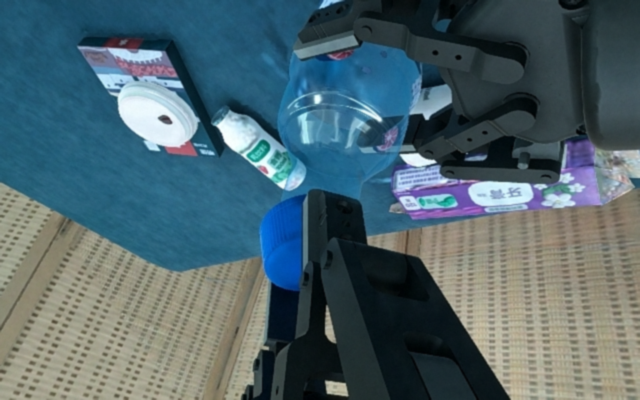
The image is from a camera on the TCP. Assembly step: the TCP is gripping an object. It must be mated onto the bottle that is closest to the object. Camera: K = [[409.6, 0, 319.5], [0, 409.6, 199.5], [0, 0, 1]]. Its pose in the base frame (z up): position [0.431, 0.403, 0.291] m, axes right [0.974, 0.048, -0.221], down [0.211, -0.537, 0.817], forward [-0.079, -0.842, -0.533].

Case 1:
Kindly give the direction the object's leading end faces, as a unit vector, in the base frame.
[-0.37, -0.20, -0.90]
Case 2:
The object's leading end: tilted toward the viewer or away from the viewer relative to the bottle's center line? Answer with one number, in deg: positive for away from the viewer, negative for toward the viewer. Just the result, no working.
15
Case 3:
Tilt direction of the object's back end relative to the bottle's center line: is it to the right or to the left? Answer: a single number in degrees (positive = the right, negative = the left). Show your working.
Leading end at (307, 226)
10 mm back along its center line: (310, 245)
If it were straight, that would be at (301, 247)
The difference has a component of 8.4 px to the right
At about 2.4 px/mm, that's 8.4 / 2.4 = 3.5 mm
Its back end leans asin(3.5 / 10) = 20° that way, so its leading end points to the left
Answer: 20
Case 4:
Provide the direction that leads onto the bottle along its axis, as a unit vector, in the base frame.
[0.00, 0.00, -1.00]
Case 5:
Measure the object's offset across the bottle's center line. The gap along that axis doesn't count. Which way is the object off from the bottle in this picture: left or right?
left
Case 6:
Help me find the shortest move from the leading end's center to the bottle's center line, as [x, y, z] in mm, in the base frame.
[2.4, 0.1, 0.0]
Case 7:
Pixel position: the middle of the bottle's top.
(317, 208)
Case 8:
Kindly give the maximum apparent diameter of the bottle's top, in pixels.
76
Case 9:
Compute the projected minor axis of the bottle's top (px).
39
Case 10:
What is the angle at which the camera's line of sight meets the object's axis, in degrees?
50
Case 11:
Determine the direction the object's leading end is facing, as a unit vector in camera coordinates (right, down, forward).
[-0.17, -0.71, 0.68]
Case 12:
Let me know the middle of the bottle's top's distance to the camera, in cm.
18.2 cm
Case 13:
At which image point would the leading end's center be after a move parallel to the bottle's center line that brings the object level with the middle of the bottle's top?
(312, 207)
